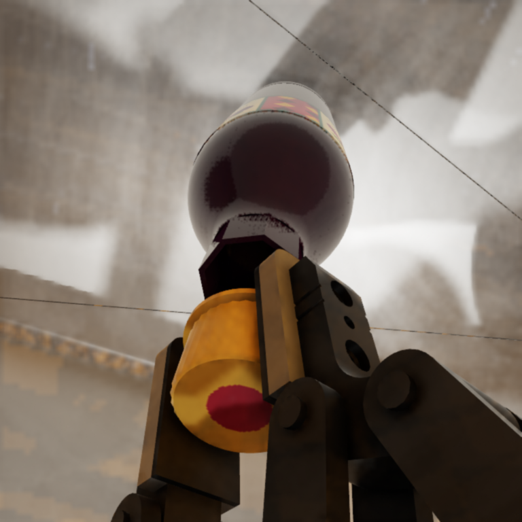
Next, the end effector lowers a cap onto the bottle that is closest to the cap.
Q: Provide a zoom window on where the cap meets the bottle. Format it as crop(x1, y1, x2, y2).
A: crop(150, 190, 440, 480)
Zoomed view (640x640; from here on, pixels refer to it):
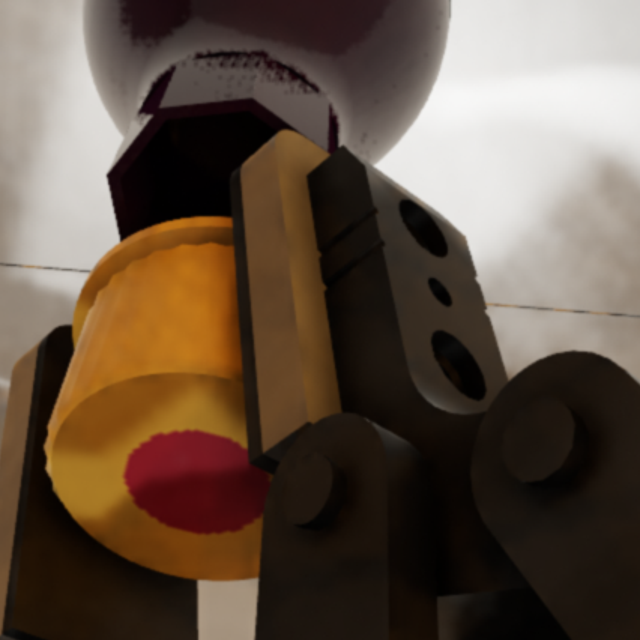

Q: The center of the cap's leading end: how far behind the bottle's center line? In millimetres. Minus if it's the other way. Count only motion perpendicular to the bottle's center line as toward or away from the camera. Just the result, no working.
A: +12.2

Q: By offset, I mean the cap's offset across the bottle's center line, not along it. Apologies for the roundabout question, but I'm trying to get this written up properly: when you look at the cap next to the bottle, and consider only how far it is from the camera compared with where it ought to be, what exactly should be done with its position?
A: Move it closer to the camera

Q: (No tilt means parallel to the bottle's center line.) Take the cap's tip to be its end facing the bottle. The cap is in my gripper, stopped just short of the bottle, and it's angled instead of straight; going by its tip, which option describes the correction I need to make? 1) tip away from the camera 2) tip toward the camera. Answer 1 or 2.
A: 1

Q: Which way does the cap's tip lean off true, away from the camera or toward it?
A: Toward

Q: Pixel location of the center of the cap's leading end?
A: (225, 340)

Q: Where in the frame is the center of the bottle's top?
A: (222, 206)

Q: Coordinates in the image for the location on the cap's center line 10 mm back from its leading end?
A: (212, 407)

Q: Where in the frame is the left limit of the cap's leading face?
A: (76, 311)

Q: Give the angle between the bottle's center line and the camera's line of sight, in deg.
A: 27

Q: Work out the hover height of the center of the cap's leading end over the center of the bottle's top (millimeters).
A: 7.4

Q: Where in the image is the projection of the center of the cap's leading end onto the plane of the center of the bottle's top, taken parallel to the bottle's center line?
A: (231, 305)

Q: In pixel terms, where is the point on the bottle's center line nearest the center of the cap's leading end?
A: (216, 237)
